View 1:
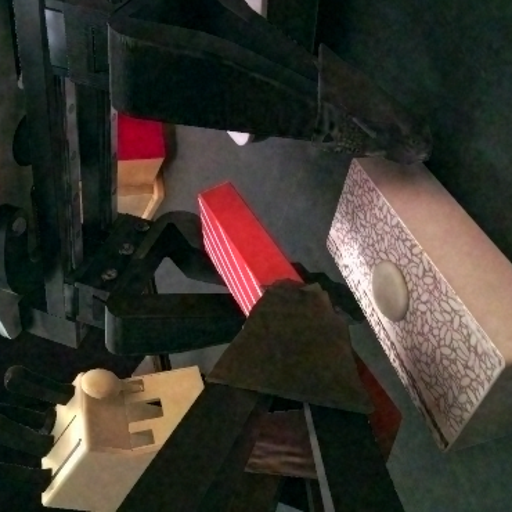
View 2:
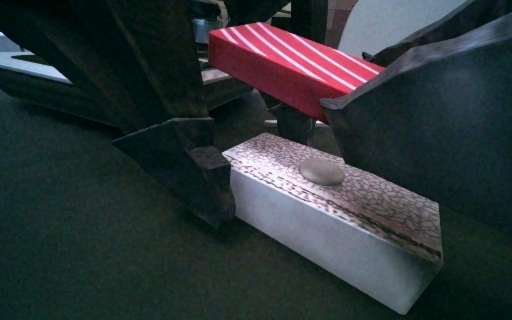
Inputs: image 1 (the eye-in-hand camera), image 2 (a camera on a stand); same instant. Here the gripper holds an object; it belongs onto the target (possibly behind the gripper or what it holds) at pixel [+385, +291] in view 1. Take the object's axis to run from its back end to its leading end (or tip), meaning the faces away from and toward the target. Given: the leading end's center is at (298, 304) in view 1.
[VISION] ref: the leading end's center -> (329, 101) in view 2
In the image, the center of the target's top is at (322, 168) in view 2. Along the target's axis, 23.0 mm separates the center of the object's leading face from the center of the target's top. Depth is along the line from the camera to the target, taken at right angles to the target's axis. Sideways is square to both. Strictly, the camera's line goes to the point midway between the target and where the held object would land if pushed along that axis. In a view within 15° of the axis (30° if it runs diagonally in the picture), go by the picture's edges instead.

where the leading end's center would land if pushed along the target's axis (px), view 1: (378, 291)
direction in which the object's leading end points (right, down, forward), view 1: [0.87, -0.34, 0.35]

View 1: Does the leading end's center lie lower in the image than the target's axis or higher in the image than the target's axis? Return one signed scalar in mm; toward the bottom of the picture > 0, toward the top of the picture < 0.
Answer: -0.3
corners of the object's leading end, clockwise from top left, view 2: (206, 64), (255, 49), (479, 145), (478, 203)
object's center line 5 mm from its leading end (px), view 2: (336, 84)

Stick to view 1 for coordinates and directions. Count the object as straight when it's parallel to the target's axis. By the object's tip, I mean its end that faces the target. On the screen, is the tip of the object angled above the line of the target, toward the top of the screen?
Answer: Yes
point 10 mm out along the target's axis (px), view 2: (329, 141)
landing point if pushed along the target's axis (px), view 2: (313, 168)
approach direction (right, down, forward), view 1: [0.94, -0.08, 0.33]

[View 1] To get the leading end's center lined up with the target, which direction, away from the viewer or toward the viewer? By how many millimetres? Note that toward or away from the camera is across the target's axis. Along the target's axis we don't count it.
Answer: toward, 3.4 mm

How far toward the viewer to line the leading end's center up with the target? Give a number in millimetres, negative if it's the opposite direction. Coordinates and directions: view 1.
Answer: +3.4
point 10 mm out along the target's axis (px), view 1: (351, 297)

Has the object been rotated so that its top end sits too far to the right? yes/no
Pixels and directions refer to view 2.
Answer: yes
